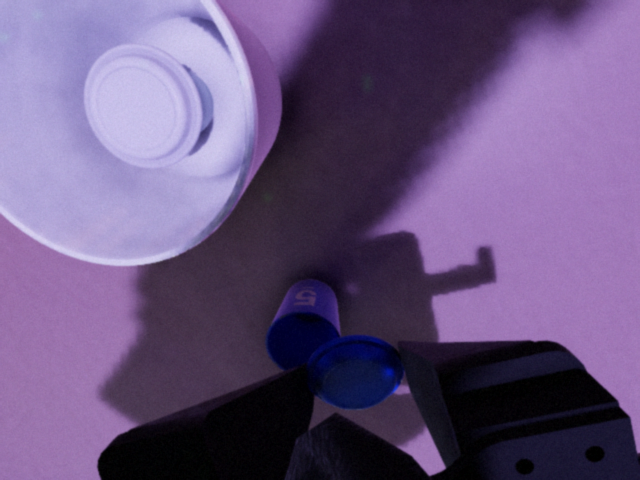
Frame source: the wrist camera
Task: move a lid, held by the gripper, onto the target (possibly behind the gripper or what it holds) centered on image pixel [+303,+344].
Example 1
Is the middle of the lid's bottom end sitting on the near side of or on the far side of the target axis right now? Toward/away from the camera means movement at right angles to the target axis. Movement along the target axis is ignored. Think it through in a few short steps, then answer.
Leading end at [354, 370], target at [303, 344]
Gap along the axis ≈ 6.1 mm
Pushed straight on, it lands at [354, 360]
Its miss has a component of 10.6 px to the far side
Scale that way ≈ 2.09 px/mm
Offset = 10.6 / 2.09 = 5.1 mm
Final answer: far side
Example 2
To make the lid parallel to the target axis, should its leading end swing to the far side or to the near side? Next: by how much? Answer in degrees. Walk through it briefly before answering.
If it were straight, the lid would be seen about 38° from end-on
It's seen about 47° from end-on
Its tail end leans 47 - 38 = 9° to the far side, so its leading end points to the near side
Final answer: 9° to the far side
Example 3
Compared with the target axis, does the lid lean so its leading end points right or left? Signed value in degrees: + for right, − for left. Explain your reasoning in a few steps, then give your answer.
Leading end at [354, 370]
10 mm back along its center line: [357, 390]
If it were straight, that would be at [354, 387]
The difference has a component of 3.0 px right
At about 2.74 px/mm, that's 3.0 / 2.74 = 1.1 mm
Its tail end leans asin(1.1 / 10) = 6° that way, so its leading end points left
Final answer: -6
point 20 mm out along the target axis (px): [297, 378]
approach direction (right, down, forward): [0.07, -0.36, 0.93]
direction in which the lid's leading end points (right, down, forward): [-0.03, -0.49, 0.87]
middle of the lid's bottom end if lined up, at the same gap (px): [301, 354]
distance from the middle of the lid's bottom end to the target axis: 21.5 mm
